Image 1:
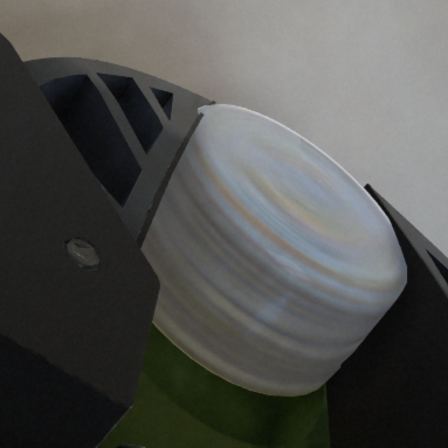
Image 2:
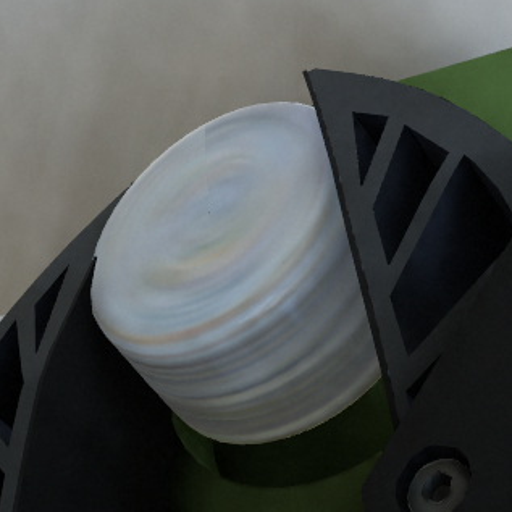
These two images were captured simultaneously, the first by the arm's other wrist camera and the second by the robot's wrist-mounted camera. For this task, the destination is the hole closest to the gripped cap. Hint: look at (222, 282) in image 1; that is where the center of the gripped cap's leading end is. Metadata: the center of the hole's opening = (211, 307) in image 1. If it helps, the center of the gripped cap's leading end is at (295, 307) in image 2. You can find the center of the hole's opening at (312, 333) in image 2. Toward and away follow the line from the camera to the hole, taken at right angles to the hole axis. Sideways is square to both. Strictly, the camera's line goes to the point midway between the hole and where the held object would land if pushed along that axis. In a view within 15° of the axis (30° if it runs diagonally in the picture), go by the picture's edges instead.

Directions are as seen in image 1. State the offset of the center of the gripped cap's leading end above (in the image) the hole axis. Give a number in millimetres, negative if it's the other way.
+1.5

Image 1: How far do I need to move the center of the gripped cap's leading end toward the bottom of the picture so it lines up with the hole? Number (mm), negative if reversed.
+1.5

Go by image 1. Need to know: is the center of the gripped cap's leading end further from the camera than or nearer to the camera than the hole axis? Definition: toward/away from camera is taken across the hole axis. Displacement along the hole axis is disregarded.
Further

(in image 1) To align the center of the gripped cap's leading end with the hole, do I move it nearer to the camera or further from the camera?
Nearer

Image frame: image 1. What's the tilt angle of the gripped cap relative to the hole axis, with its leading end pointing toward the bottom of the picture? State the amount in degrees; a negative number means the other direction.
+5

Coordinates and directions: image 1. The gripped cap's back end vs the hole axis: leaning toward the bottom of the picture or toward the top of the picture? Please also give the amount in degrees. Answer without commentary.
5 degrees up
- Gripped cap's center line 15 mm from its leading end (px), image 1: (279, 214)
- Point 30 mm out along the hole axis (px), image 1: (344, 177)
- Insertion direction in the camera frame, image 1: [-0.58, 0.70, 0.41]
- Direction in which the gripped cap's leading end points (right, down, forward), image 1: [-0.52, 0.75, 0.40]
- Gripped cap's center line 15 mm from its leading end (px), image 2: (234, 240)
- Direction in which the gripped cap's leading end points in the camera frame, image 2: [0.52, 0.65, 0.55]
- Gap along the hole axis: 3.3 mm
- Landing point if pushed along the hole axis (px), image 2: (306, 322)
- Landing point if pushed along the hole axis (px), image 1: (209, 295)

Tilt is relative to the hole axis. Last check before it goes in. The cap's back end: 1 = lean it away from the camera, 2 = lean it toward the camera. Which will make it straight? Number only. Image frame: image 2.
2

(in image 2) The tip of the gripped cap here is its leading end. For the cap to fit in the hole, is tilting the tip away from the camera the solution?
Yes
